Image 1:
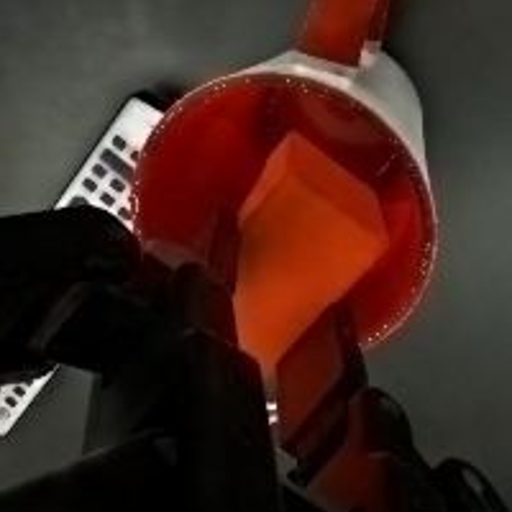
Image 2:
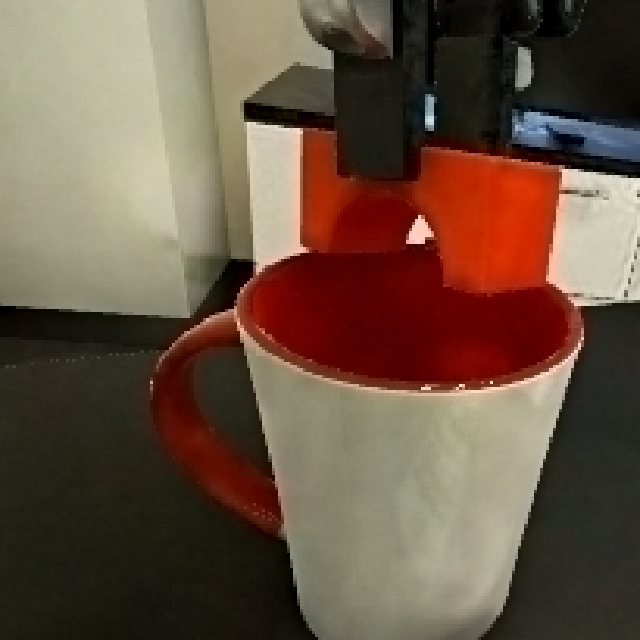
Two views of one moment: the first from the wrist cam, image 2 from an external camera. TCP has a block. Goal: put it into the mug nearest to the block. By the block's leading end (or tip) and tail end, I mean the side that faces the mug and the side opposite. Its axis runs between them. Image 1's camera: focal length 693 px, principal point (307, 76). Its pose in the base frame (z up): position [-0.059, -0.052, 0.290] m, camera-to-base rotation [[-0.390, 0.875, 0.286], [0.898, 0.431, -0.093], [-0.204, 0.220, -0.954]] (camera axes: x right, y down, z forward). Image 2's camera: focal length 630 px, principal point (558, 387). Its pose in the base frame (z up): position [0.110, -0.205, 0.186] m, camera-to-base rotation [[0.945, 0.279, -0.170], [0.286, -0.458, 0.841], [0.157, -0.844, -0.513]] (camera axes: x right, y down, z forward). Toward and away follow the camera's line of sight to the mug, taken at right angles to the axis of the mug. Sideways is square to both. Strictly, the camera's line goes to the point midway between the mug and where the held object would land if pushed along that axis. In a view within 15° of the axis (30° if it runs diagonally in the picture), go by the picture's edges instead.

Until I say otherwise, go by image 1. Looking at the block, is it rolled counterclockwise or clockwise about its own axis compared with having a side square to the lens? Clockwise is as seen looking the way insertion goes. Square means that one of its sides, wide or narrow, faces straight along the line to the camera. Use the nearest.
clockwise

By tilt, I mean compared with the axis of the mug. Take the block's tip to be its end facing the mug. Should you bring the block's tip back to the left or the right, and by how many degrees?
The right, 11.1°

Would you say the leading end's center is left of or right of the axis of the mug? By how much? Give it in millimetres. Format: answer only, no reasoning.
0.5 mm left
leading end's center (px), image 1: (264, 241)
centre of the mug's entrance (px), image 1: (275, 227)
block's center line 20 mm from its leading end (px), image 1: (260, 279)
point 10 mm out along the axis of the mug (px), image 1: (266, 242)
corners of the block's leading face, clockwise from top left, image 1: (292, 126), (377, 192), (239, 347), (155, 289)
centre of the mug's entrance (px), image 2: (420, 299)
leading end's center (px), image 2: (422, 267)
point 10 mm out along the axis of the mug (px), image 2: (422, 265)
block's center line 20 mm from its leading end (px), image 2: (427, 188)
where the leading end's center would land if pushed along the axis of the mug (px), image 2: (420, 300)
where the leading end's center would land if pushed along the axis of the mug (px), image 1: (273, 226)
